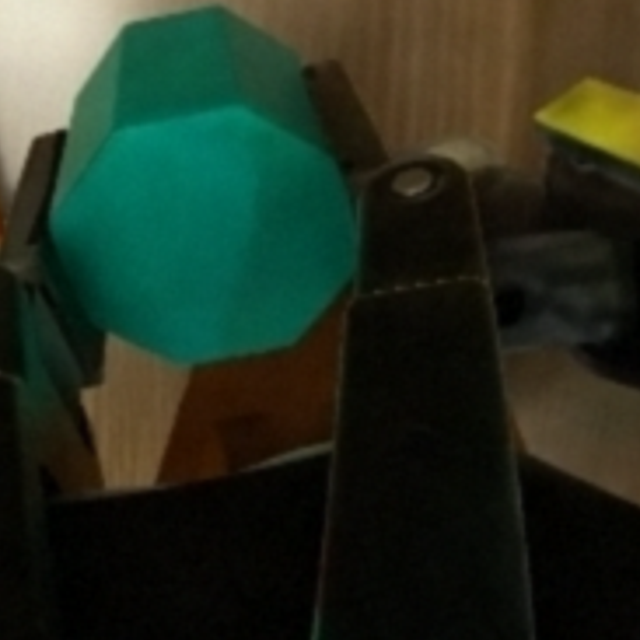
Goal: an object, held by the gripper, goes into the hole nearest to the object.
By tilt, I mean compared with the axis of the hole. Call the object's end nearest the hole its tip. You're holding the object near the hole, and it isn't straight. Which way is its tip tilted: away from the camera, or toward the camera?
away
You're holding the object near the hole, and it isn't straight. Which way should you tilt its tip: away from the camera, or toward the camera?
toward
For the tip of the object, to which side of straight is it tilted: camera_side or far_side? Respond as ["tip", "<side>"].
["tip", "far_side"]
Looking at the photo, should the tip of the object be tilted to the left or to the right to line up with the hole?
To the right.
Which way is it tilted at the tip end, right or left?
left
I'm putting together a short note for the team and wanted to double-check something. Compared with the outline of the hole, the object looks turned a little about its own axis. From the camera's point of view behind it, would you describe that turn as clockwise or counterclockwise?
Counterclockwise
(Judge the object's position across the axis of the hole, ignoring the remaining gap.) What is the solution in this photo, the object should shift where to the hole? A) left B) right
B
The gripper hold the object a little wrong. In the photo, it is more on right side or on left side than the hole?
Left side
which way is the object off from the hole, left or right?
left
